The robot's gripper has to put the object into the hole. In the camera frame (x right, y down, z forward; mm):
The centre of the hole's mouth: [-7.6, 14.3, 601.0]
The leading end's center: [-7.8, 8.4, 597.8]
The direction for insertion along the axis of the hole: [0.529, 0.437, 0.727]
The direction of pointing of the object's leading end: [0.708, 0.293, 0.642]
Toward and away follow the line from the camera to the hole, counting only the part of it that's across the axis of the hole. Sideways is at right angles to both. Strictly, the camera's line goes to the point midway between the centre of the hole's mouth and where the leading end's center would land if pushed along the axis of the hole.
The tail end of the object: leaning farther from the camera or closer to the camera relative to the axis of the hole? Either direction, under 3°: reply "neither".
Farther

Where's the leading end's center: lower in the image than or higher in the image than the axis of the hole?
Higher

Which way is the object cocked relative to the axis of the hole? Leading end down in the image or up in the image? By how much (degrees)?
13° up
